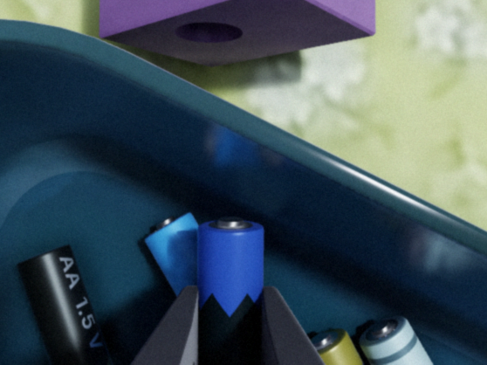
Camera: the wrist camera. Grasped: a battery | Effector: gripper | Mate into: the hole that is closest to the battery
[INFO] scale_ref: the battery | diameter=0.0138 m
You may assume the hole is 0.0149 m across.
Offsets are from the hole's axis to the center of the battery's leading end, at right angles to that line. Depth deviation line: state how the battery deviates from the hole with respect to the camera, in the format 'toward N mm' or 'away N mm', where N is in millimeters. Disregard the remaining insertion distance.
toward 2.8 mm
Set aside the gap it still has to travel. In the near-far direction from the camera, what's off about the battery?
It's too near the camera.
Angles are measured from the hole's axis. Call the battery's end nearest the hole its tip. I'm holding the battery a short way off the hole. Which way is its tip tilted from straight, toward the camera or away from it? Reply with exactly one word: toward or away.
toward
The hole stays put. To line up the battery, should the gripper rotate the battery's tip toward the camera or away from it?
Rotate the tip 6° away from the camera.
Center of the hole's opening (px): (208, 33)
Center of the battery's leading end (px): (230, 218)
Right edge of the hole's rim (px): (242, 33)
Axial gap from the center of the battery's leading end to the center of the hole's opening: 40.0 mm
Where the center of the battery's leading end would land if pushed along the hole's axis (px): (231, 29)
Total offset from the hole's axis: 5.6 mm
